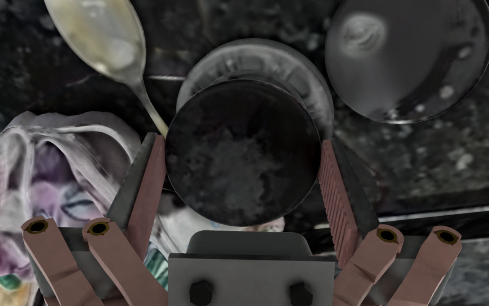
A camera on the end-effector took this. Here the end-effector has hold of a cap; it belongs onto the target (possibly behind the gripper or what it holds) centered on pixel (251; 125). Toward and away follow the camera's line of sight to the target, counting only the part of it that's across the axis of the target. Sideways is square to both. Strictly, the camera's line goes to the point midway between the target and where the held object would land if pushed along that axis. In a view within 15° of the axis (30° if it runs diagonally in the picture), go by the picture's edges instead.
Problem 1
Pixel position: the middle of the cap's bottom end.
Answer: x=242, y=155
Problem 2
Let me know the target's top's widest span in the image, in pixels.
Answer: 146
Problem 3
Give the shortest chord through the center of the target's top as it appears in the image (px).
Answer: 132
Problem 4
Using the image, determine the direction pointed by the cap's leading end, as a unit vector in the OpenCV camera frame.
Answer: [-0.01, -0.36, 0.93]
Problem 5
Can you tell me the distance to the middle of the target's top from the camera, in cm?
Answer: 20.7 cm
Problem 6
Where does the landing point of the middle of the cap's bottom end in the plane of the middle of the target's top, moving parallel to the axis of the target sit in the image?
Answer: x=250, y=139
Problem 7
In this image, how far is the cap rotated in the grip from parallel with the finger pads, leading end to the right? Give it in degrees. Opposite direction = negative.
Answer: 0
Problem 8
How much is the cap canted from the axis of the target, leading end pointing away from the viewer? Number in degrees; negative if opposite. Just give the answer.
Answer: 10
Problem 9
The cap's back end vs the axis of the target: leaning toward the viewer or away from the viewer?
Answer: Toward
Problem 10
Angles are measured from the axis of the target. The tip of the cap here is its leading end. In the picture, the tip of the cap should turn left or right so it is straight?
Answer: right
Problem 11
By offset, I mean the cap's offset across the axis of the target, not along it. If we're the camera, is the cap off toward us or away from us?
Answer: away from us
